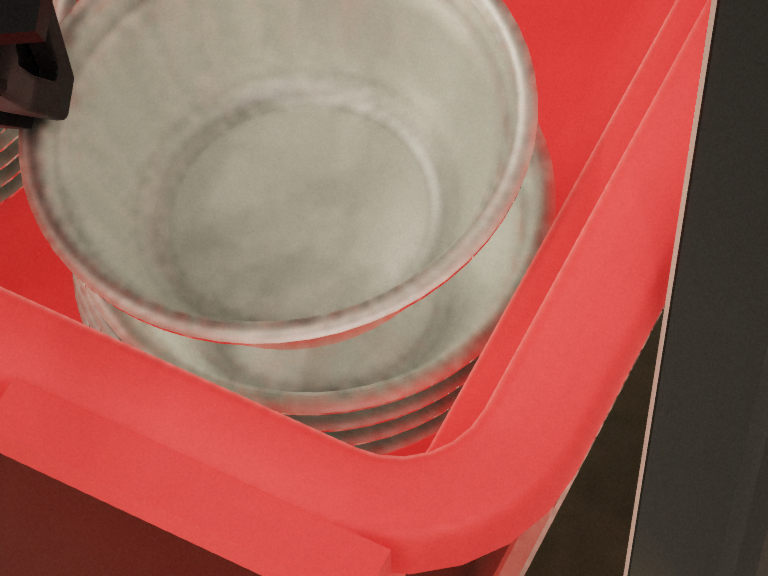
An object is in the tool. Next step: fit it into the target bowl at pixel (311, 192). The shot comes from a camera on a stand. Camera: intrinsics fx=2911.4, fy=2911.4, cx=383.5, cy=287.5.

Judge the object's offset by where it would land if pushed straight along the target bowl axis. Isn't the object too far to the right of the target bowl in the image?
No

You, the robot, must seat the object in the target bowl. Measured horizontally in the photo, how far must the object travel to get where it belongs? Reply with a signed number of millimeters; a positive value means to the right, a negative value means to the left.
+4.2 mm

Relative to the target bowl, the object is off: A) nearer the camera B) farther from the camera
A

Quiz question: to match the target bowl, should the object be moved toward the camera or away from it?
Away from it

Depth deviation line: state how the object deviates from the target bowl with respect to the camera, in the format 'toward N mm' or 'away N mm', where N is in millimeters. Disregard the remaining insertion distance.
toward 11.5 mm

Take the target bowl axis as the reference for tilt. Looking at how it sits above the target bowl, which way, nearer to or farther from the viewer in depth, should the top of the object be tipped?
Toward the viewer

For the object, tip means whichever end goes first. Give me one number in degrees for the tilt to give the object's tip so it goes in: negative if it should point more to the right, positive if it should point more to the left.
+5°

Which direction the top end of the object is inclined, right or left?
It is inclined to the left.
